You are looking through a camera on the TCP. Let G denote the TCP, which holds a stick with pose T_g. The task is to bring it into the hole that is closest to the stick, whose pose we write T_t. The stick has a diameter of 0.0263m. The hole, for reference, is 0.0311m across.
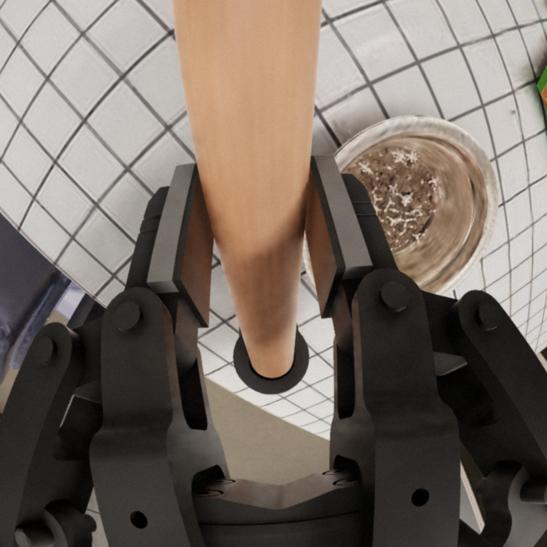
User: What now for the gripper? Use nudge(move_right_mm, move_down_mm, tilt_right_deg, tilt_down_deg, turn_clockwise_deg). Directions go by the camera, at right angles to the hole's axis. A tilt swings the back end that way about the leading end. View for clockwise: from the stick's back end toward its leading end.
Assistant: nudge(-0.6, -2.1, 2, 11, 0)
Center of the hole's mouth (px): (271, 356)
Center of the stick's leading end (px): (272, 358)
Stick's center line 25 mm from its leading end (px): (270, 343)
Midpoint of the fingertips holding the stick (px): (256, 199)
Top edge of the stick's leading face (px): (272, 339)
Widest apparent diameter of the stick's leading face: 42 px
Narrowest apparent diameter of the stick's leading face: 39 px
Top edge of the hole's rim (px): (271, 332)
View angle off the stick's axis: 20°
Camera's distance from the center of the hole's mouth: 18.2 cm
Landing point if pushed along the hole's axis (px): (272, 359)
